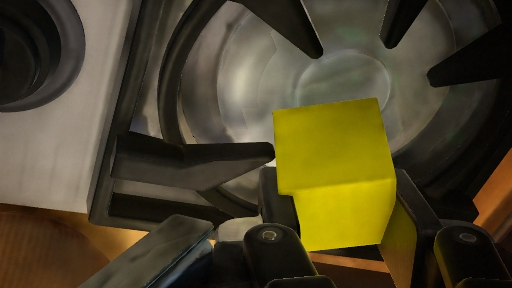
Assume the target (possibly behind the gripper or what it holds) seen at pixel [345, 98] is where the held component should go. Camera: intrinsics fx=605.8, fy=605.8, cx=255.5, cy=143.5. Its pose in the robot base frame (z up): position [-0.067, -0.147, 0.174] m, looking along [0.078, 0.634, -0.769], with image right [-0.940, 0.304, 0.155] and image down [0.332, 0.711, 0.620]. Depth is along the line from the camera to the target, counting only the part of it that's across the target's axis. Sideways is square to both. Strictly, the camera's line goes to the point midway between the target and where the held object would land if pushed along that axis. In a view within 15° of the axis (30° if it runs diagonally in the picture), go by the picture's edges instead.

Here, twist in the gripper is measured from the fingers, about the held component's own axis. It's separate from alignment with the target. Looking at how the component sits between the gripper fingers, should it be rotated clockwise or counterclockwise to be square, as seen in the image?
Clockwise

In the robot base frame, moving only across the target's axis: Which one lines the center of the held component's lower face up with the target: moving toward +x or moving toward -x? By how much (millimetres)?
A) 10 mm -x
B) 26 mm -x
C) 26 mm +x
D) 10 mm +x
A

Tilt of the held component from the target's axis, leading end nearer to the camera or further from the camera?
Nearer

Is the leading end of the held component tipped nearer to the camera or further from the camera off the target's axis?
Nearer

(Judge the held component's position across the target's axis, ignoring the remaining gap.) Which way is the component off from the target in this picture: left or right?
left

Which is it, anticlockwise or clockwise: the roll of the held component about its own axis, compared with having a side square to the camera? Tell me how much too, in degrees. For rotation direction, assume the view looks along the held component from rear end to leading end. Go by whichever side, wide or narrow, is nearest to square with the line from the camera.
Clockwise, 2°

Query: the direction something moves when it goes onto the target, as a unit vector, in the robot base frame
[0.00, 0.00, -1.00]

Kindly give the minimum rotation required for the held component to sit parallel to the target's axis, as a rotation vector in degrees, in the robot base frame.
[7, -10, 0]

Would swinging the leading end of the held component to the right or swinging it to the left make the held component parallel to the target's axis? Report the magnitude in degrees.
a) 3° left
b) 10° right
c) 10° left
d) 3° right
c

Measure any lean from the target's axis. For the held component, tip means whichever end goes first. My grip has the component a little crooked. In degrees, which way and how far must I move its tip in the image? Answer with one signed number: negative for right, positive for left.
10°

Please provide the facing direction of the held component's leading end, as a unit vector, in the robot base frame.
[-0.16, -0.12, -0.98]

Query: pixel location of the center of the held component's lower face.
x=327, y=137

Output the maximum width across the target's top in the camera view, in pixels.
94 px

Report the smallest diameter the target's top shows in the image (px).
73 px

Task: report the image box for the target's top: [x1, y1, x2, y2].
[299, 57, 390, 135]

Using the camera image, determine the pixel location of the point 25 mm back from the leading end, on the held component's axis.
x=337, y=206

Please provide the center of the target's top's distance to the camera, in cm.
19.3 cm

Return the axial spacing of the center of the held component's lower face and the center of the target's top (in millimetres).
16 mm

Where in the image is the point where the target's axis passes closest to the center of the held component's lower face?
x=359, y=128

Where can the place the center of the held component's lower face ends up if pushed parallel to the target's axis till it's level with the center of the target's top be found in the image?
x=315, y=106
